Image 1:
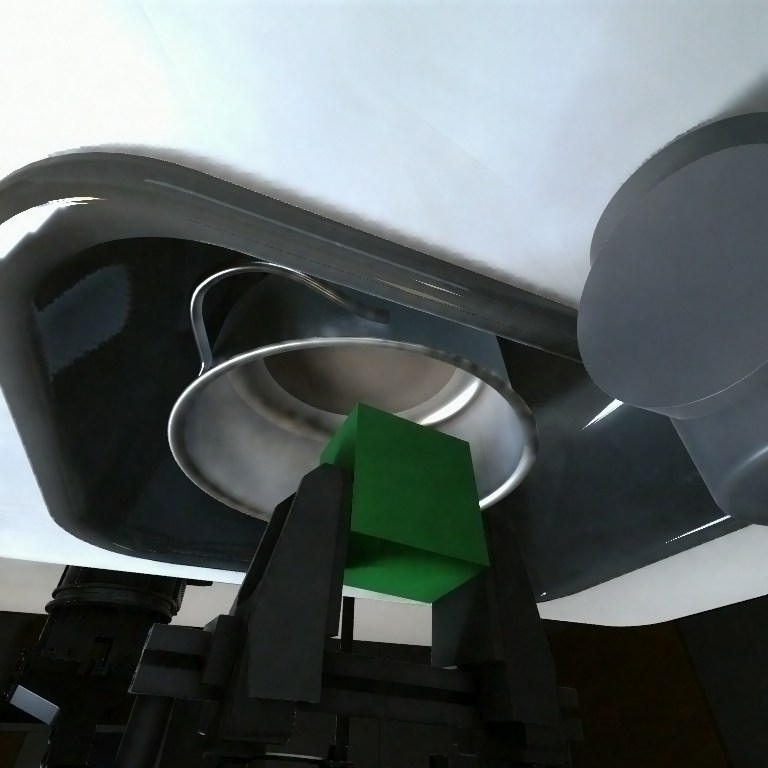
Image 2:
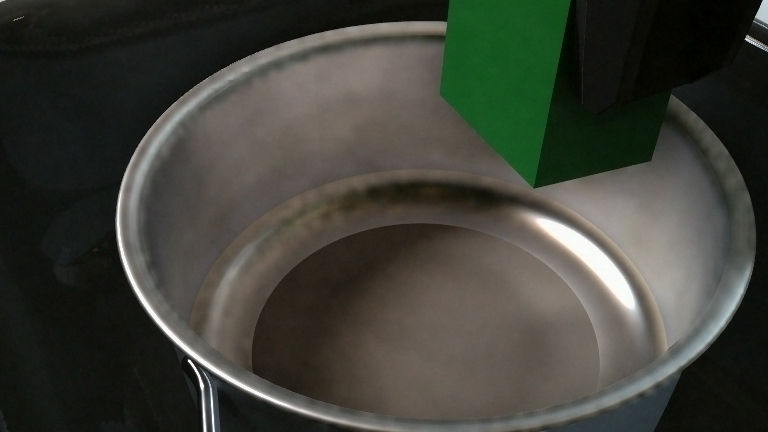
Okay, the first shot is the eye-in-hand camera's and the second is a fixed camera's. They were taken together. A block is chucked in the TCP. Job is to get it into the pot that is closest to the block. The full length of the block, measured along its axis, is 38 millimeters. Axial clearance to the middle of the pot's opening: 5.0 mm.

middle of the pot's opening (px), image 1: (355, 466)
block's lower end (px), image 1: (393, 448)
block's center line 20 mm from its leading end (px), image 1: (394, 507)
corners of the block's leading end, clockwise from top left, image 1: (358, 401), (469, 442), (422, 486), (320, 454)
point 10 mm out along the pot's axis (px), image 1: (354, 493)
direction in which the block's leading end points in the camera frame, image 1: [0.00, -0.69, 0.72]
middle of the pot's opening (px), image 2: (431, 170)
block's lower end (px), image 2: (540, 126)
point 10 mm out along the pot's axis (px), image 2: (432, 129)
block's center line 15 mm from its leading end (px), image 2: (553, 58)
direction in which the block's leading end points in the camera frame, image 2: [-0.05, 0.80, 0.60]
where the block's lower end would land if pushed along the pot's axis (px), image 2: (537, 146)
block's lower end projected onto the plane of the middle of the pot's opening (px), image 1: (393, 434)

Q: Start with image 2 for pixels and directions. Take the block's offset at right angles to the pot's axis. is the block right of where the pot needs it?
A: yes

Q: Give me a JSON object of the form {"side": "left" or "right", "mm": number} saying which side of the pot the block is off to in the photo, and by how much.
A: {"side": "right", "mm": 21}

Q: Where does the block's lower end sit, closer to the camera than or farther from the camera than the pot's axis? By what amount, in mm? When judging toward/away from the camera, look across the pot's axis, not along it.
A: 11 mm farther

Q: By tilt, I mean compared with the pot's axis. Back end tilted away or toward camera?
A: away

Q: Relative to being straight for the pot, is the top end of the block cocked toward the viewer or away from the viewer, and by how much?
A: Away from the viewer, 5.1°

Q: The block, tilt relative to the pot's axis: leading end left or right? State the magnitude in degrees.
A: 2.6° left

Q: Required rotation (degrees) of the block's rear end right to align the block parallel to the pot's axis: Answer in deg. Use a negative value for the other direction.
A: -2.6

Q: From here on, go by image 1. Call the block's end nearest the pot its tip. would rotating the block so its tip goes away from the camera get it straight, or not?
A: no

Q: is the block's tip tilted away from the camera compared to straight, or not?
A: yes
